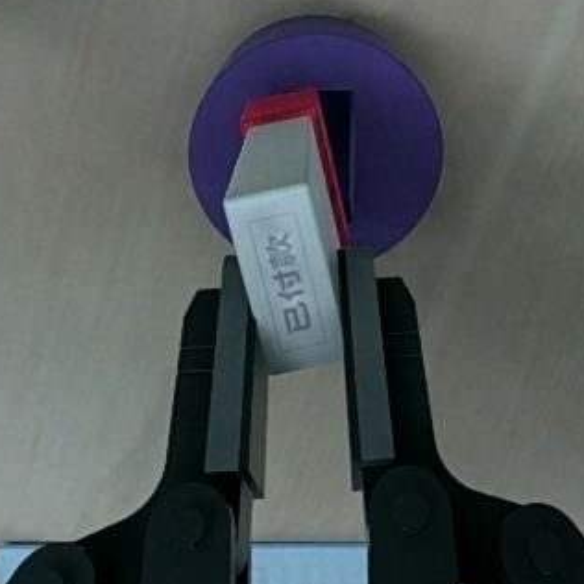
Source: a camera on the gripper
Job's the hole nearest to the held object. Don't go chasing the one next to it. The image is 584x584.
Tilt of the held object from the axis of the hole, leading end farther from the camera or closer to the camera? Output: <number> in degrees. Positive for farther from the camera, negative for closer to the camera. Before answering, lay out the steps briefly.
Leading end at (297, 160)
50 mm back along its center line: (291, 242)
If it were straight, that would be at (294, 248)
The difference has a component of 5.9 px closer to the camera
At about 4.69 px/mm, that's 5.9 / 4.69 = 1.3 mm
Its back end leans asin(1.3 / 50) = 1° that way, so its leading end points farther from the camera
So: 1
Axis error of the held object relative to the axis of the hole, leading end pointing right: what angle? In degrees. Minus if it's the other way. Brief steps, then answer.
Leading end at (297, 160)
50 mm back along its center line: (291, 242)
If it were straight, that would be at (294, 248)
The difference has a component of 3.0 px left
At about 5.16 px/mm, that's 3.0 / 5.16 = 0.6 mm
Its back end leans asin(0.6 / 50) = 1° that way, so its leading end points right
So: 1
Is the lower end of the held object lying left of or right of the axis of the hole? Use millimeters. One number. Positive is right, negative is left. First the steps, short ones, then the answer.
Leading end at (297, 160), hole at (317, 158)
Gap along the axis ≈ 13.9 mm
Pushed straight in, it lands at (298, 144)
Its miss has a component of 19.2 px left
Scale that way ≈ 3.47 px/mm
Offset = 19.2 / 3.47 = 5.5 mm
So: -5.5
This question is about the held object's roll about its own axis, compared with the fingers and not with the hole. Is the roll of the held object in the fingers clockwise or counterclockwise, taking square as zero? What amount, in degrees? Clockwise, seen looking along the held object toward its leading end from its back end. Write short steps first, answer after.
Across its leading end, its midline runs from (264, 167) to (331, 153)
Square in the fingers, that would run from (263, 162) to (332, 158)
So it's rolled about 9° counterclockwise
So: 9° counterclockwise
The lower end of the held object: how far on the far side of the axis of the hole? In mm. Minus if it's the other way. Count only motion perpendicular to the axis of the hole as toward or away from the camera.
-4.5
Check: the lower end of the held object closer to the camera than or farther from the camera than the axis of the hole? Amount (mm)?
4.5 mm closer
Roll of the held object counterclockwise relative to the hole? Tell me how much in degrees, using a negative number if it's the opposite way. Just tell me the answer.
12
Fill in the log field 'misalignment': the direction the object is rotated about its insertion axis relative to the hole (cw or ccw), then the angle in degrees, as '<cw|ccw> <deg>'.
ccw 12
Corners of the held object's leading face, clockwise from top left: (247, 100), (316, 86), (345, 217), (280, 231)
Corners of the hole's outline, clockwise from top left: (279, 91), (354, 90), (353, 222), (282, 224)
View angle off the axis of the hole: 20°
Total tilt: 2°
